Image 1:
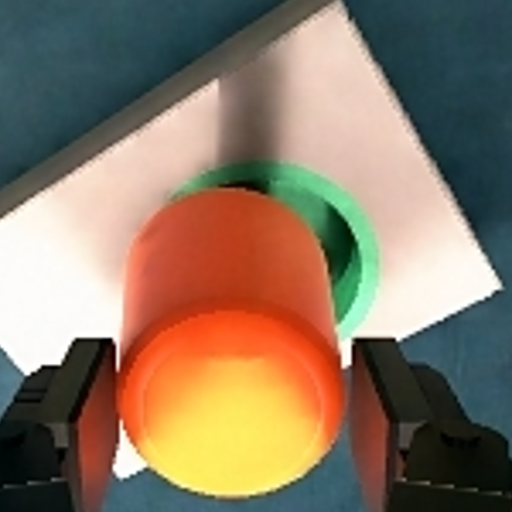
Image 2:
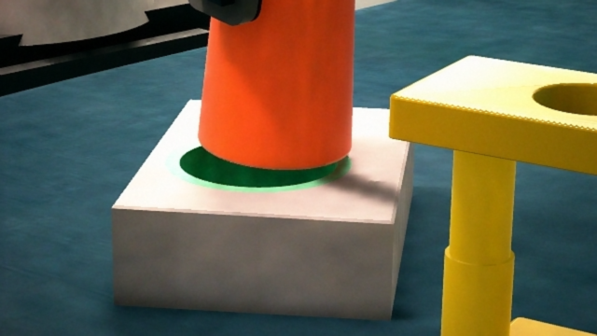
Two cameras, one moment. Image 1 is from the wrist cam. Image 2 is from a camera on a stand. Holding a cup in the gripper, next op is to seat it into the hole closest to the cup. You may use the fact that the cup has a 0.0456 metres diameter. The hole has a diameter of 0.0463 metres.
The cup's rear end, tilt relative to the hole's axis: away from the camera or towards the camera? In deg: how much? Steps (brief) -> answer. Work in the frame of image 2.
If it were straight, the cup would be seen about 73° from end-on
It's seen about 69° from end-on
Its rear end leans 73 - 69 = 4° towards the camera, so its leading end points away from the camera
So: 4° towards
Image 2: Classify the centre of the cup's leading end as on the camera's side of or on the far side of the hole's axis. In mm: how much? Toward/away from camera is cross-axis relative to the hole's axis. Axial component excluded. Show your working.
Image 2: leading end at (274, 141), hole at (258, 161)
Image 1: leading end at (225, 284), hole at (259, 273)
Let g be the gap along the axis, d the offset away from image 2's camera, and s the offset to the right in image 2
s ≈ 4.7 mm
In image 2 it looks 6.1 mm out along the axis: 0.95 g + 0.31 d = 6.1
In image 1 it looks -7.5 mm across the axis (right is positive): -0.77 d - 0.63 s = -7.5
Solving: g = 4.5 mm, d = 5.9 mm
So: 5.9 mm to the far side
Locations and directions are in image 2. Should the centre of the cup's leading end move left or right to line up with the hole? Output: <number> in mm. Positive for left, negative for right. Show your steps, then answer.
Leading end at (274, 141), hole at (258, 161)
Gap along the axis ≈ 4.6 mm
Pushed straight in, it lands at (274, 155)
Its miss has a component of 16.0 px right
Scale that way ≈ 3.39 px/mm
Offset = 16.0 / 3.39 = 4.7 mm
So: +4.7
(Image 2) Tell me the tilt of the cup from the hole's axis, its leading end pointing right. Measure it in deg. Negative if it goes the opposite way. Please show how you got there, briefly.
Leading end at (274, 141)
30 mm back along its center line: (281, 44)
If it were straight, that would be at (275, 42)
The difference has a component of 5.7 px right
At about 3.45 px/mm, that's 5.7 / 3.45 = 1.7 mm
Its rear end leans asin(1.7 / 30) = 3° that way, so its leading end points left
So: -3
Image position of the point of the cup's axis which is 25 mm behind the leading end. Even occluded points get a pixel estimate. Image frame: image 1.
(224, 335)
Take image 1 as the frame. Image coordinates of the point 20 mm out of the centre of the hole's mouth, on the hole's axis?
(260, 319)
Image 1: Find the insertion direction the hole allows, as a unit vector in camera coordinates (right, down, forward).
[0.04, -0.50, 0.86]
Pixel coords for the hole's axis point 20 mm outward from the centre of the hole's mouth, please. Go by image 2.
(258, 96)
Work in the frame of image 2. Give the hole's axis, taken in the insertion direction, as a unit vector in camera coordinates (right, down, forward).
[-0.01, 0.95, 0.31]
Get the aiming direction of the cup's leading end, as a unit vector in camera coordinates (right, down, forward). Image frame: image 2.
[-0.07, 0.93, 0.37]
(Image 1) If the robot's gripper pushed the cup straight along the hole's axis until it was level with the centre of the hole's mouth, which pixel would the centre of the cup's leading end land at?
(226, 274)
